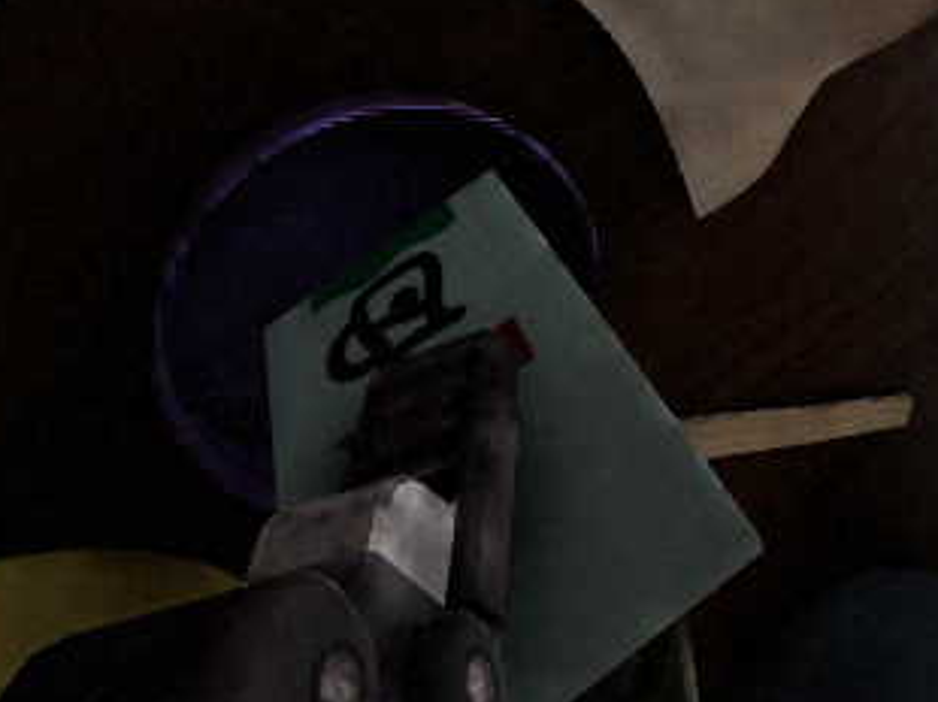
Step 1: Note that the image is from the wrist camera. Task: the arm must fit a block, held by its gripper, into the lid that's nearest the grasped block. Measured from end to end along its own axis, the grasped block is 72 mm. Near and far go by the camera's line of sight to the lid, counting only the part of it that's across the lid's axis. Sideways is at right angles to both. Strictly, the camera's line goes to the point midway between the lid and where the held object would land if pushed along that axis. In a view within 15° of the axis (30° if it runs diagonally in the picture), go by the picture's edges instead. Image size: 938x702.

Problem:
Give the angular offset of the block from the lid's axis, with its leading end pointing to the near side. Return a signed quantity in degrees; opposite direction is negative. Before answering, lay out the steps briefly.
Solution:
If it were straight, the block would be seen about 34° from end-on
It's seen about 38° from end-on
Its tail end leans 38 - 34 = 4° to the far side, so its leading end points to the near side
Final answer: 4

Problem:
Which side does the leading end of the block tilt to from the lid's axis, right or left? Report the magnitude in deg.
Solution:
right, 7 degrees

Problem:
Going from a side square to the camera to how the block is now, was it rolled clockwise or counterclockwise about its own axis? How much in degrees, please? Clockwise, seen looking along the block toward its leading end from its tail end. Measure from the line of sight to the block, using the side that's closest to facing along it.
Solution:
counterclockwise, 13 degrees

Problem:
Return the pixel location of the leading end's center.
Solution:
[450, 329]

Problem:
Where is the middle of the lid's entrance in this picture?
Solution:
[402, 322]

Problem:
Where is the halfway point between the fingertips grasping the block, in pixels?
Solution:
[537, 450]

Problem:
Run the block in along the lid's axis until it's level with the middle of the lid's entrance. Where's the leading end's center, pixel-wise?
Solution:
[435, 306]

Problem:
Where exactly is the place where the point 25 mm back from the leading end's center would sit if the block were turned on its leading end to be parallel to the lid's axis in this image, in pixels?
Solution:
[495, 396]
